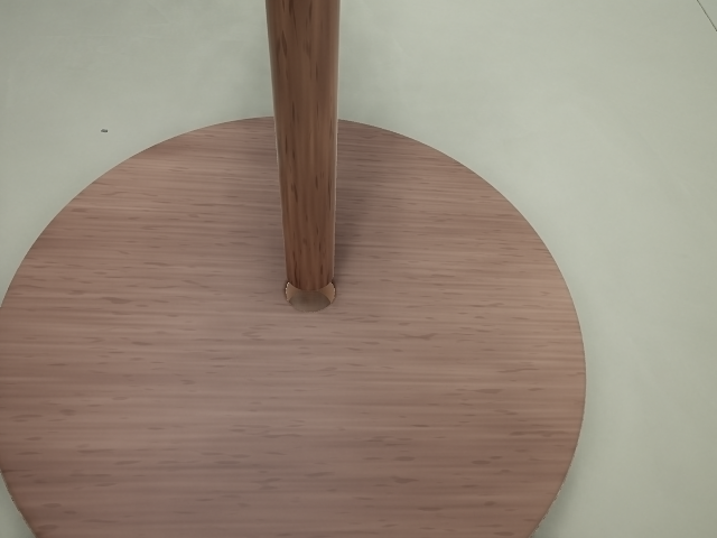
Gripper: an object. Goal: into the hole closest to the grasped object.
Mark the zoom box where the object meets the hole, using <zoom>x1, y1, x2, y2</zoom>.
<zoom>190, 80, 430, 320</zoom>
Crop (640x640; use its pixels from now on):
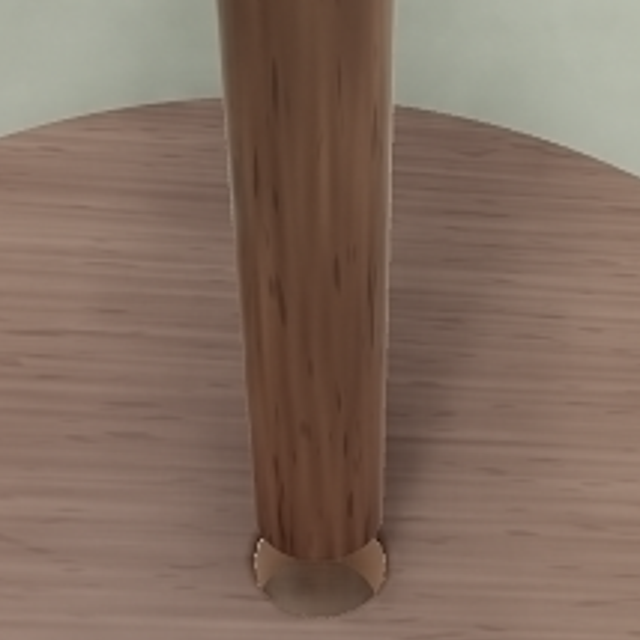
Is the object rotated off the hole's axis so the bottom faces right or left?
right
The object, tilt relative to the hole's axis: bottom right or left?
right
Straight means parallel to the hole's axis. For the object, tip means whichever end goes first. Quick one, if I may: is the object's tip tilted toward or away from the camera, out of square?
Toward
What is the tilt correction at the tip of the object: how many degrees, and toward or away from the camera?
10° away from the camera
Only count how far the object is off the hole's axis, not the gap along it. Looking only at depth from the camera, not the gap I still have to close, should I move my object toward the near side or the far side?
Toward the near side.
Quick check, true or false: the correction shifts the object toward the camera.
True
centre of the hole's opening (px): (320, 557)
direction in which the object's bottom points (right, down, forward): [-0.05, 0.71, 0.70]
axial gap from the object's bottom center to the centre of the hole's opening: 4.0 mm
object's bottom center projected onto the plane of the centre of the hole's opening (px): (318, 542)
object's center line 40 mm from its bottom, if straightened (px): (335, 191)
